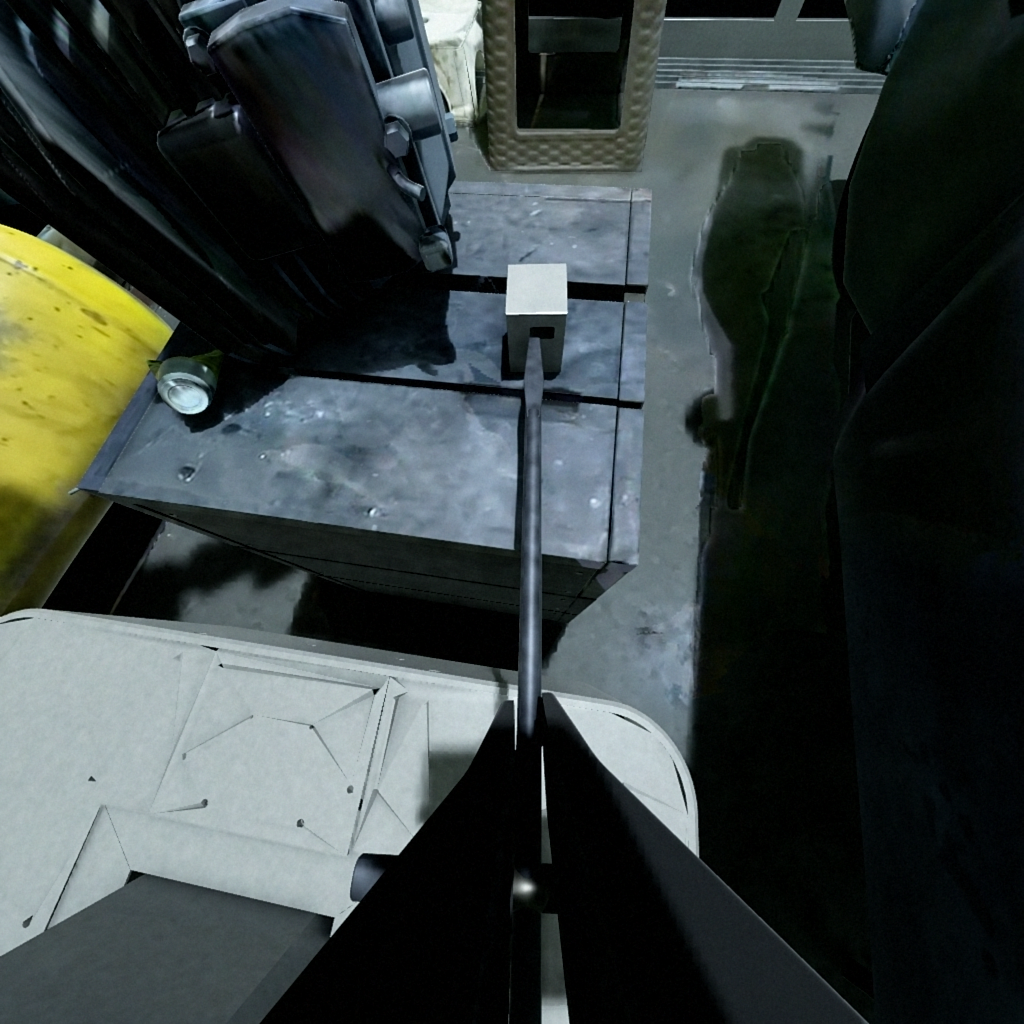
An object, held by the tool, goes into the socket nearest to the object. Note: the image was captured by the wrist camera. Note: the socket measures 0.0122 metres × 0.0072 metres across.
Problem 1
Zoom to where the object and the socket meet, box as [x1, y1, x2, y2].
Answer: [480, 290, 580, 390]
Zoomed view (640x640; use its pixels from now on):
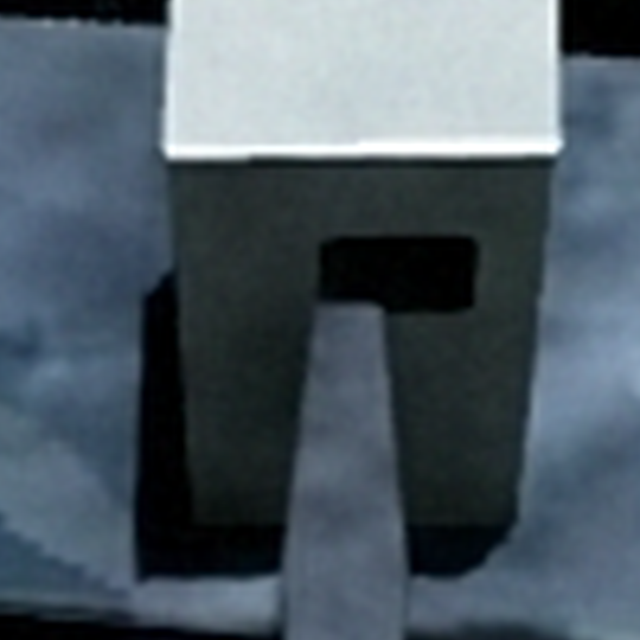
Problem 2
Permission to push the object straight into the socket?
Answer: Not yet. Swing the object's back end 6.7° away from the camera, pivoting on its leading end. Shift the object 3.7 mm right. Then slide it straight in.
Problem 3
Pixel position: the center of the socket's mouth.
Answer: [396, 275]
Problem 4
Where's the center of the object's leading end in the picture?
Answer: [347, 308]
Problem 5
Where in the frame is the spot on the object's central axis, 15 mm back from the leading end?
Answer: [345, 445]
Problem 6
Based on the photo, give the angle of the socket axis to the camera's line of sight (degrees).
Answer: 43.2°
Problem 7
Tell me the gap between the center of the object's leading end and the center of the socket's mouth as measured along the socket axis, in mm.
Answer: 3.3 mm
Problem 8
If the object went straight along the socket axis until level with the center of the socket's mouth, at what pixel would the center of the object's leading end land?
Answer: [347, 275]
